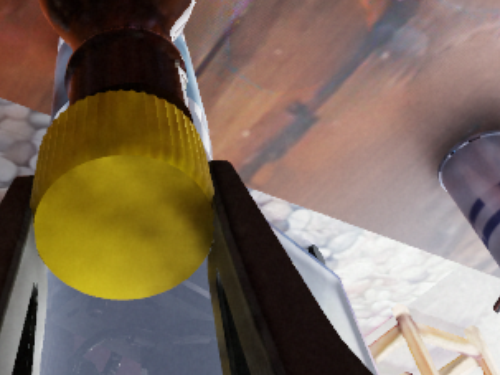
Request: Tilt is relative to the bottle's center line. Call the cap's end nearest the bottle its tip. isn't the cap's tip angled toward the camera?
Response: no

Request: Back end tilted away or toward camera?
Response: toward

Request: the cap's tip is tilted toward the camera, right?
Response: no

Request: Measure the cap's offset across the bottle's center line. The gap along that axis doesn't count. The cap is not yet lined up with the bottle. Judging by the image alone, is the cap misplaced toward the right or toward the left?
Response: Toward the left

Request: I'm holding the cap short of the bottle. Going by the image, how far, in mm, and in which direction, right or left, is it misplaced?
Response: 2.1 mm, left

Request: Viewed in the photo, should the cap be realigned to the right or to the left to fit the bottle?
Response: Right
